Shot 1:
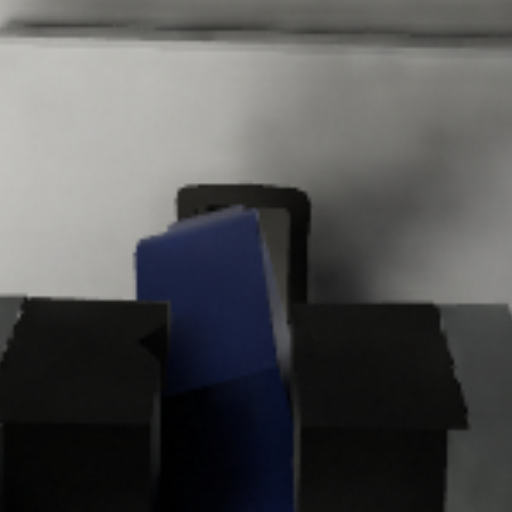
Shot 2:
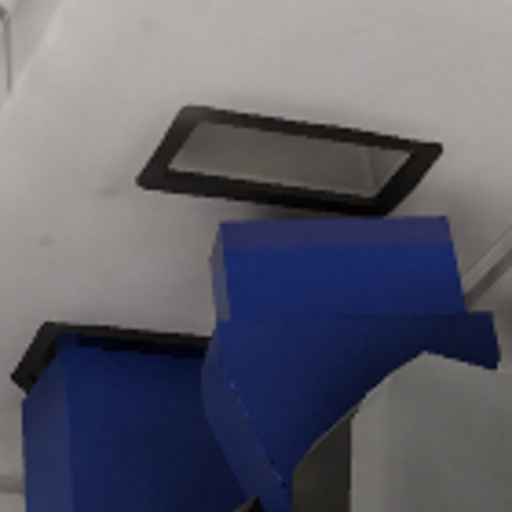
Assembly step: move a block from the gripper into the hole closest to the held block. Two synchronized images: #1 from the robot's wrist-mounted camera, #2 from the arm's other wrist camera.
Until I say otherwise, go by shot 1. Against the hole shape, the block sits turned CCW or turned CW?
CCW

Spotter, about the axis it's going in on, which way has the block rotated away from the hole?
Counterclockwise

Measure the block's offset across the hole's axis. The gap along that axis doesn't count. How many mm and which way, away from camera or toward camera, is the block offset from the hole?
2.0 mm toward the camera.

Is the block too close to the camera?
Yes.

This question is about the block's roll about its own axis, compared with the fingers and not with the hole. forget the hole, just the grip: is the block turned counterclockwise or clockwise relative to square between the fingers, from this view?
counterclockwise

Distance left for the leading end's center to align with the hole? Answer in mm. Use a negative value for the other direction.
-0.5

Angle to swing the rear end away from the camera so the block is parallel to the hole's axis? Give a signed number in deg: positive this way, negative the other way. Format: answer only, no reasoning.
1.2
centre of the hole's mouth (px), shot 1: (240, 322)
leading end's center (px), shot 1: (233, 323)
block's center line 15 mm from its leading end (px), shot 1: (231, 390)
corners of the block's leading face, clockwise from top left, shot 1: (168, 223), (243, 203), (300, 423), (223, 443)
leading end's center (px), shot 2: (327, 238)
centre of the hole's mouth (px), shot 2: (292, 165)
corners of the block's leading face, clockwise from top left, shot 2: (220, 221), (447, 216), (429, 253), (209, 259)
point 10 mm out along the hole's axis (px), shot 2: (310, 272)
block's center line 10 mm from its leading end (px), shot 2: (345, 355)
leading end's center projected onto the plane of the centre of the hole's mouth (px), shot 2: (314, 168)
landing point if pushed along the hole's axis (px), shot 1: (239, 298)
